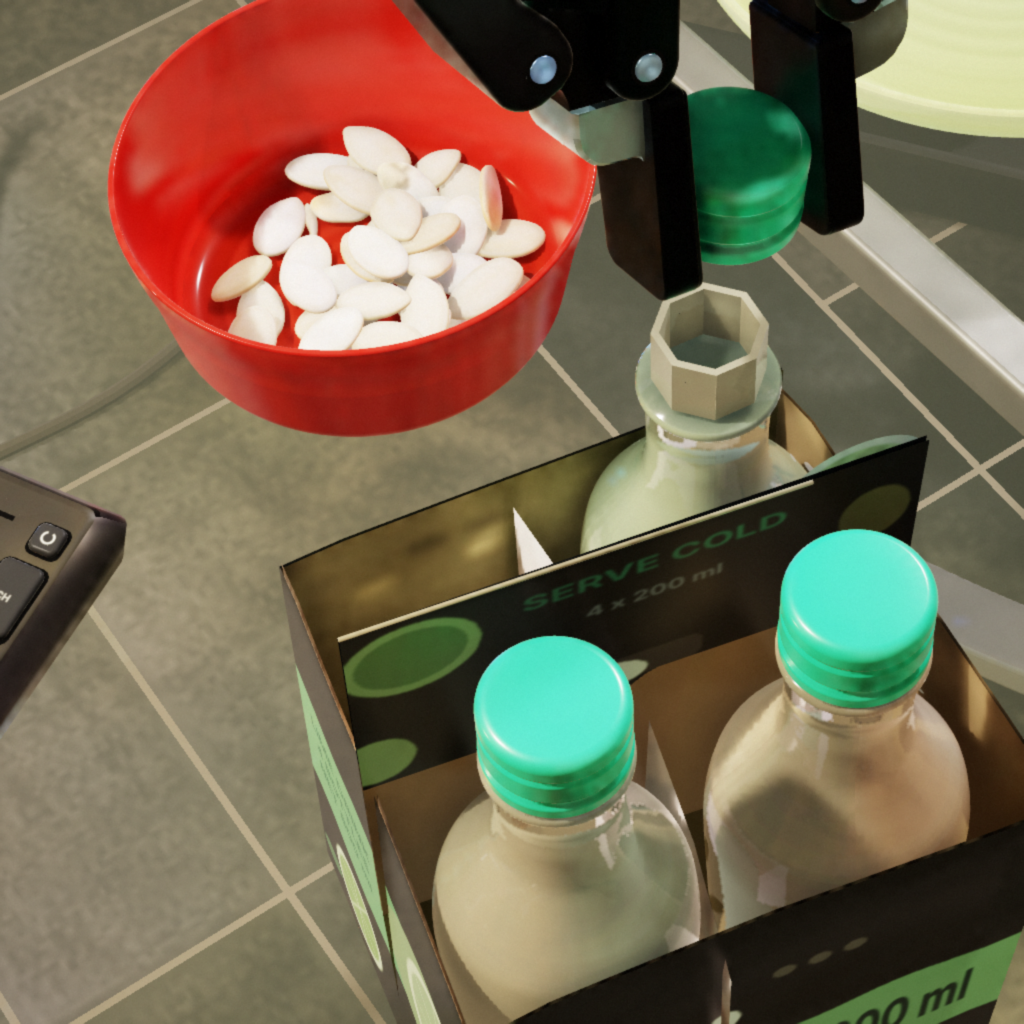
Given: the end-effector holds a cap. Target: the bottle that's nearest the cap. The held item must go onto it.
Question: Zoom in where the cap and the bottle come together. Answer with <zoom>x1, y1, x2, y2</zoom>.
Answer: <zoom>560, 90, 920, 450</zoom>
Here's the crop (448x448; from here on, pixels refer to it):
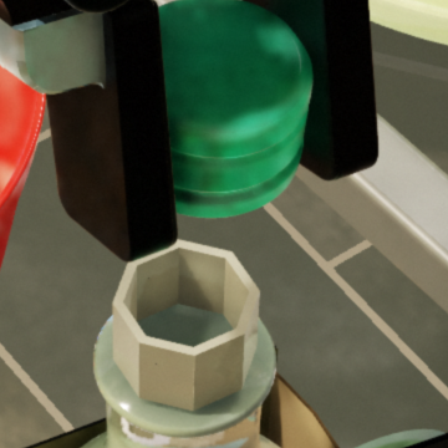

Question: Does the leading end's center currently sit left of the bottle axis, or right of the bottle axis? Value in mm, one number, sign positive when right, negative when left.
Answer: 2.0

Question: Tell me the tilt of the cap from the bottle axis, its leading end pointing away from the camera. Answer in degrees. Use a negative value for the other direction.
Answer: -2

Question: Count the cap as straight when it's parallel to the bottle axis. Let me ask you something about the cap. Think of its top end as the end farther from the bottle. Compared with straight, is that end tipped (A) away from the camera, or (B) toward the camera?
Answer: A

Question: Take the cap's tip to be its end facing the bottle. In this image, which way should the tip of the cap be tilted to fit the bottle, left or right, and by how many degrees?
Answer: Right, 4 degrees

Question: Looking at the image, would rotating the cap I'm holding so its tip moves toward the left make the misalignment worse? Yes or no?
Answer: Yes

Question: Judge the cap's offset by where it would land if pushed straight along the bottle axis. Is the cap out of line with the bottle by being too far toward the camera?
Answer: No

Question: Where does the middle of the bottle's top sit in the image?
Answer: (186, 296)

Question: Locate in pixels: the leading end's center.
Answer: (204, 146)

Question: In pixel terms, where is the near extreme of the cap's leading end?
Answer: (202, 220)

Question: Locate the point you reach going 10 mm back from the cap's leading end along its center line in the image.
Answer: (211, 95)

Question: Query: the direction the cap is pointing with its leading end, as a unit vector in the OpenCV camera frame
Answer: [-0.03, 0.58, 0.81]

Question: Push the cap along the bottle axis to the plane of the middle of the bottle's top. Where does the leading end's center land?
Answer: (200, 291)

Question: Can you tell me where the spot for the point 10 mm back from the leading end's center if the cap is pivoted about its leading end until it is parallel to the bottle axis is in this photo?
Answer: (205, 97)

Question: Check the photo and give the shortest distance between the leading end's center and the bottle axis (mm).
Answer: 2.2 mm
